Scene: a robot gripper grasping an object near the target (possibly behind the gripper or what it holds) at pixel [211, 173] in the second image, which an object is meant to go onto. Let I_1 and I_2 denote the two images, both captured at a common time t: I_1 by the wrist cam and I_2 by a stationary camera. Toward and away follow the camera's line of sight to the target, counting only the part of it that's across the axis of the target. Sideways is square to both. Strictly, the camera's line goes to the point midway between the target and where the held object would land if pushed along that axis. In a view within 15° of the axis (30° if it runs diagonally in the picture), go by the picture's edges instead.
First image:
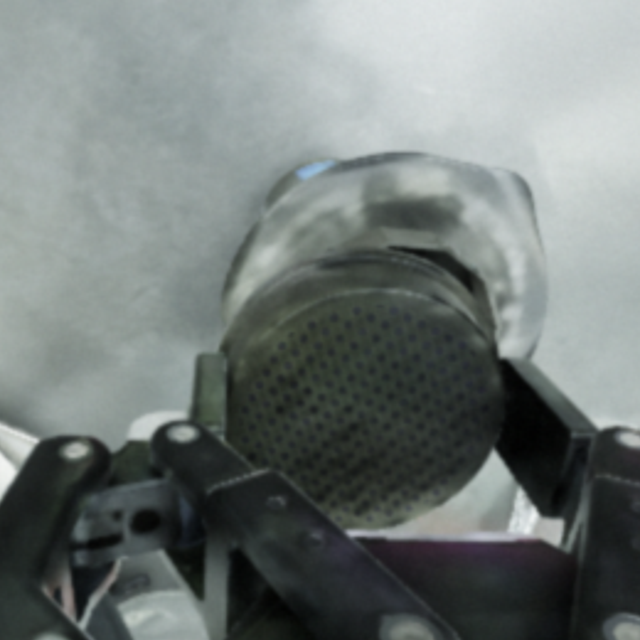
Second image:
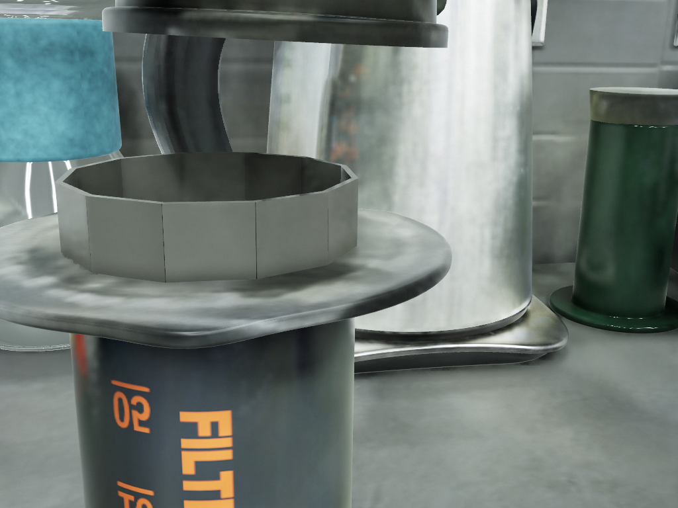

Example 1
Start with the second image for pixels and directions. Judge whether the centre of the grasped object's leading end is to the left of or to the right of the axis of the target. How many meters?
0.0151 m right
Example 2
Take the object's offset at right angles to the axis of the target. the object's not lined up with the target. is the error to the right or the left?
to the right
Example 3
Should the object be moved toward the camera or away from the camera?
toward the camera
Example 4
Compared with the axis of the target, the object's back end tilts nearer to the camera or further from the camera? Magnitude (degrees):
1° further
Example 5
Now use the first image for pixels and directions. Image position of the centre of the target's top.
(395, 344)
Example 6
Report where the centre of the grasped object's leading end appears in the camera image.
(351, 387)
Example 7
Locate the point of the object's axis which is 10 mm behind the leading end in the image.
(358, 406)
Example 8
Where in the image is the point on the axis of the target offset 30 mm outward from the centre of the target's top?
(424, 392)
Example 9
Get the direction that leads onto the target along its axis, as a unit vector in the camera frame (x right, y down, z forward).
[-0.04, -0.50, 0.86]
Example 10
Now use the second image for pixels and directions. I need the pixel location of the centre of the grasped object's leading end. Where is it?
(278, 41)
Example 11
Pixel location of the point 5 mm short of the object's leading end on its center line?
(278, 18)
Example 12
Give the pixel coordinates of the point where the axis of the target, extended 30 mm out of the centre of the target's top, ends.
(206, 27)
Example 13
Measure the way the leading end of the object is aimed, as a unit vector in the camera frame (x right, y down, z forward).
[-0.04, 0.96, 0.26]
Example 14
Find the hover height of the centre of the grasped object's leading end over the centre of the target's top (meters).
0.0273
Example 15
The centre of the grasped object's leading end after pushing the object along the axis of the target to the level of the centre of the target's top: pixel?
(279, 164)
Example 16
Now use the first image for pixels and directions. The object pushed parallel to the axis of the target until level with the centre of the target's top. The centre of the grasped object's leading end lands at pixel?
(333, 344)
